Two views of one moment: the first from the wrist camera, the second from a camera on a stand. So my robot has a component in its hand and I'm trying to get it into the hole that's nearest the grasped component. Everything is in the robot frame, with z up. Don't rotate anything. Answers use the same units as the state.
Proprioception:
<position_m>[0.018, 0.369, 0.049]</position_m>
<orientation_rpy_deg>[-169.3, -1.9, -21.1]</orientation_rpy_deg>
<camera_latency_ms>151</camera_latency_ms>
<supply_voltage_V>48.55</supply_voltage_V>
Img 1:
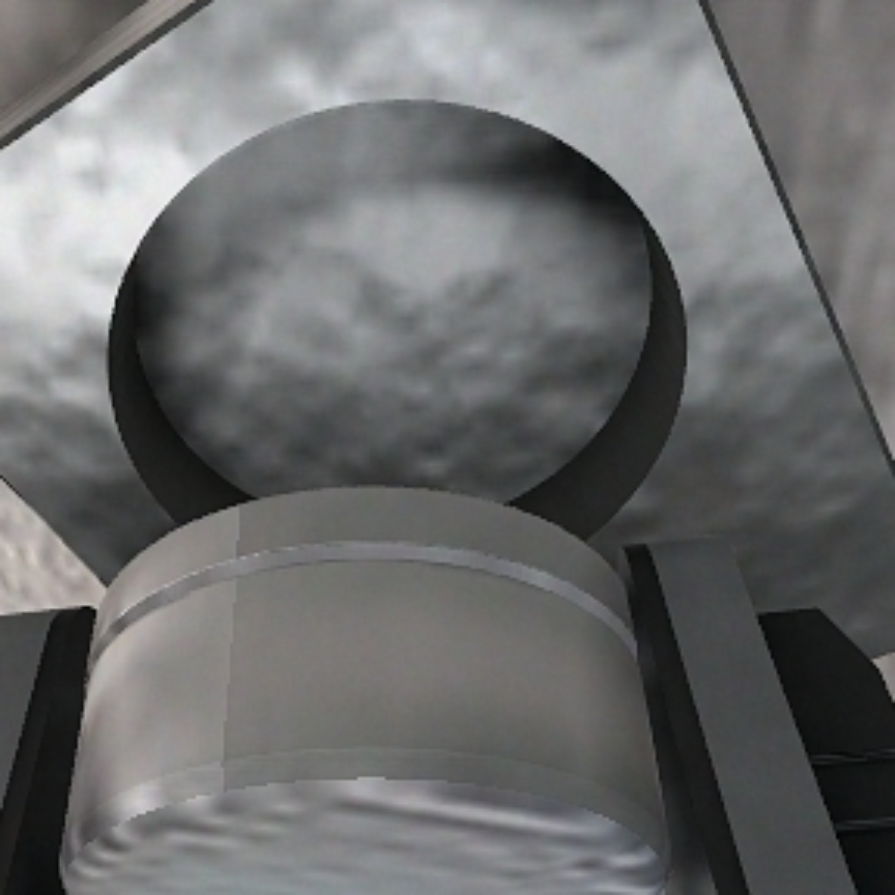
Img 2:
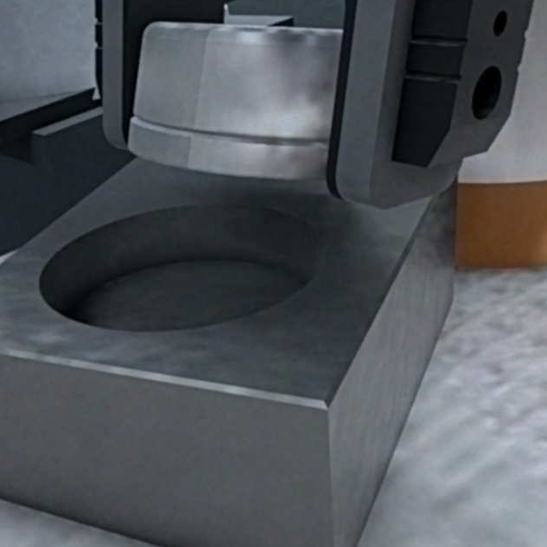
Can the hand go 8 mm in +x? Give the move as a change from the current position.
[0.008, 0.000, 0.000]

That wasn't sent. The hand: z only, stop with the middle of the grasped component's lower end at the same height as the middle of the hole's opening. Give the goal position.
[0.018, 0.369, 0.036]

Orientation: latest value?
[-169.3, -1.9, -21.1]
